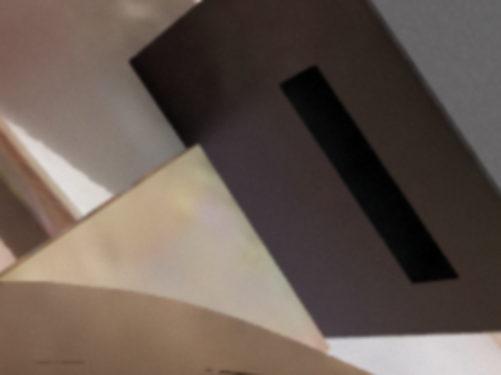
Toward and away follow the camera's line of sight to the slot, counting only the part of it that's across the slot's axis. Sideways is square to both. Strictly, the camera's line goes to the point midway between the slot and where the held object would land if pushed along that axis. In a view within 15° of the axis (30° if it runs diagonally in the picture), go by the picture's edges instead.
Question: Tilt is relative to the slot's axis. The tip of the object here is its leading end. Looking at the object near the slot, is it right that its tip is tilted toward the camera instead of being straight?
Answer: No
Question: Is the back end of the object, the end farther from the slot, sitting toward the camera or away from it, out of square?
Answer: Toward the camera
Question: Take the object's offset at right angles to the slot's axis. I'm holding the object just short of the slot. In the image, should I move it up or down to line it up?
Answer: down
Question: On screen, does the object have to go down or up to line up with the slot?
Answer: Down
